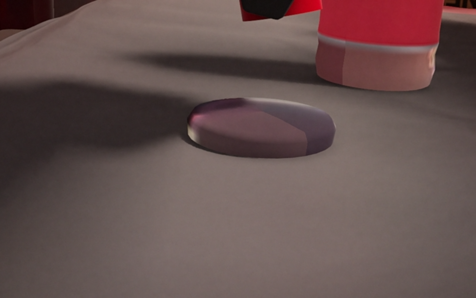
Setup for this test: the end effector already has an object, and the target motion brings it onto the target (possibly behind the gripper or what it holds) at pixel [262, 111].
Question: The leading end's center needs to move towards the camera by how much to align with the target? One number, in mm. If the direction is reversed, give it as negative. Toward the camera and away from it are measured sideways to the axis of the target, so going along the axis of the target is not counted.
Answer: +15
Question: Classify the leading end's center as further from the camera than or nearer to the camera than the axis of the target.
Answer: Further
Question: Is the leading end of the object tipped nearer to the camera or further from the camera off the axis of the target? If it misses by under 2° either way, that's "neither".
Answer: Nearer
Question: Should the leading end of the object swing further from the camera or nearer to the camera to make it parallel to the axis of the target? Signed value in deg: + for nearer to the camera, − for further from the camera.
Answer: -4.0
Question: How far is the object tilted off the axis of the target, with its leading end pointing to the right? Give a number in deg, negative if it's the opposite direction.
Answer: +12.5
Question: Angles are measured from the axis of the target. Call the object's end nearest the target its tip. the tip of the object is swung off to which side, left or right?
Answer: right
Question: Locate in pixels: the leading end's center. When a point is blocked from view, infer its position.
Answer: (282, 14)
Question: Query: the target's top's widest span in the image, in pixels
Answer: 139
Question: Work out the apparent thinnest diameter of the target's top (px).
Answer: 35
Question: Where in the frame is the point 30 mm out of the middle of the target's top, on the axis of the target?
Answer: (267, 28)
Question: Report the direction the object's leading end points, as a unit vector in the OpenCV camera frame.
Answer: [0.15, 0.95, 0.28]
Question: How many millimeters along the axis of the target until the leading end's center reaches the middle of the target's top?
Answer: 33 mm
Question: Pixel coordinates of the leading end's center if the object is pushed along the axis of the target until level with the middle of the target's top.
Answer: (276, 102)
